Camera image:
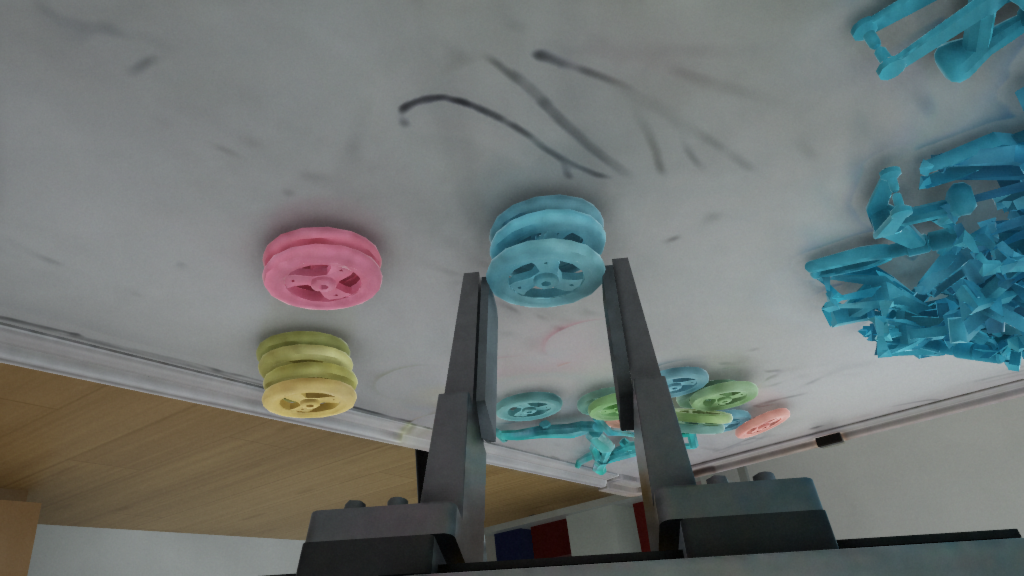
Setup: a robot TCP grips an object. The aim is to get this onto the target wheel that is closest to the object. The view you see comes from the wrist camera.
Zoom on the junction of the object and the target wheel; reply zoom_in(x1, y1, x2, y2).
zoom_in(410, 170, 640, 400)
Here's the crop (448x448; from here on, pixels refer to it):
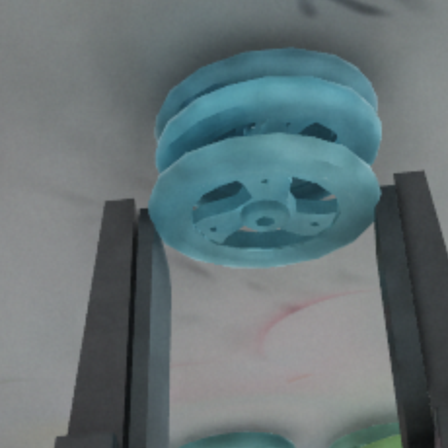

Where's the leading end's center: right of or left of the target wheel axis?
left

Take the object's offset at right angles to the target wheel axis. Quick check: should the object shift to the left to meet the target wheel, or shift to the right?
It should shift to the right.

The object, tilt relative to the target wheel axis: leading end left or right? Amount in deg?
right, 4 degrees

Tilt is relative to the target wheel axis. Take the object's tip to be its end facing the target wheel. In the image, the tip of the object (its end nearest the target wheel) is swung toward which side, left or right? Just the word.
right

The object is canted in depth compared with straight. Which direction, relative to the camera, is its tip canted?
Away from the camera

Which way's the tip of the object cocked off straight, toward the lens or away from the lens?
Away

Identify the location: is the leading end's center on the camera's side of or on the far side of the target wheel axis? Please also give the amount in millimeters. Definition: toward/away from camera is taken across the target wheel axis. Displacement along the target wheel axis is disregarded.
far side, 0.5 mm

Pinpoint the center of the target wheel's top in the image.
(270, 165)

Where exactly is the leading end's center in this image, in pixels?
(263, 189)

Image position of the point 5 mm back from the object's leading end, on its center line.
(265, 221)

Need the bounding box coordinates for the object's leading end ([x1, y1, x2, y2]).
[150, 126, 375, 242]

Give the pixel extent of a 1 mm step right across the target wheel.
7.5

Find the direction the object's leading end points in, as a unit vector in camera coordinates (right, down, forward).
[-0.04, -0.87, 0.49]

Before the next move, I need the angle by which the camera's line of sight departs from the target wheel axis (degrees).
60 degrees

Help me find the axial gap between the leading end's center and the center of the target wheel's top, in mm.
3.1 mm

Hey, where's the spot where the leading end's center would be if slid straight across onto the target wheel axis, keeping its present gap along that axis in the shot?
(274, 185)

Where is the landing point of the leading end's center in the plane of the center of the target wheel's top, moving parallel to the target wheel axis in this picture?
(259, 168)
